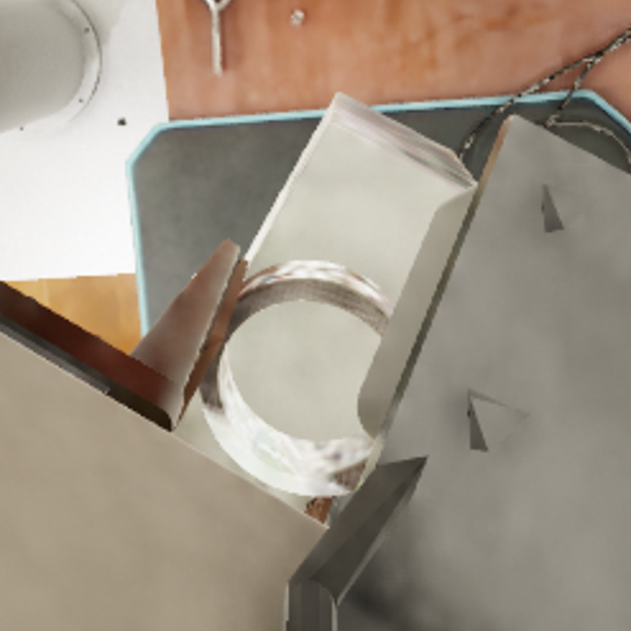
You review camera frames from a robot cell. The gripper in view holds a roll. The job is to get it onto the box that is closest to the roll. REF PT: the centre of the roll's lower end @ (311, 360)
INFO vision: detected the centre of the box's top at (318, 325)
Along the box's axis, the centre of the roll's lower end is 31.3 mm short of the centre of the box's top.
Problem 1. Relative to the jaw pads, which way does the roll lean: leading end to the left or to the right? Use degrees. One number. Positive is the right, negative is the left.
0

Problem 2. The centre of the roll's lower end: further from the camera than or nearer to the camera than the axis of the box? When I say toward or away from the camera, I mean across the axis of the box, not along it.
Nearer

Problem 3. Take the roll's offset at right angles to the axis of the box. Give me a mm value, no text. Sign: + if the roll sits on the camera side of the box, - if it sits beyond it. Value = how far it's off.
6.3

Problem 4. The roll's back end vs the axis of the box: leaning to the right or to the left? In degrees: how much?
Right, 1°

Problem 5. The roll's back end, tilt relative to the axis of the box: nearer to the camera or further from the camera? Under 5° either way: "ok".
ok

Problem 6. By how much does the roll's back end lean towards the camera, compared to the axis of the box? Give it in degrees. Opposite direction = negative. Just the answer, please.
-1

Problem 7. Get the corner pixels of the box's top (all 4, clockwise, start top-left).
(328, 116), (499, 210), (309, 524), (155, 429)

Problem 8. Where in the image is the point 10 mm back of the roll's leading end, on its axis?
(308, 385)

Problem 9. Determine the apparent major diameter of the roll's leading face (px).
213 px

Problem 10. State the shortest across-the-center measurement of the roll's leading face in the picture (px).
193 px

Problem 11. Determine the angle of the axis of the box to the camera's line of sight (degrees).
25°

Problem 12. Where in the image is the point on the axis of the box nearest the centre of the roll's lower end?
(308, 388)

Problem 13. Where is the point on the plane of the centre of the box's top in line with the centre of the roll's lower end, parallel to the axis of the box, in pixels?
(321, 301)

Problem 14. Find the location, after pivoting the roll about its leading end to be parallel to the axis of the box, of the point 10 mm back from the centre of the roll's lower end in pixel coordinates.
(307, 384)
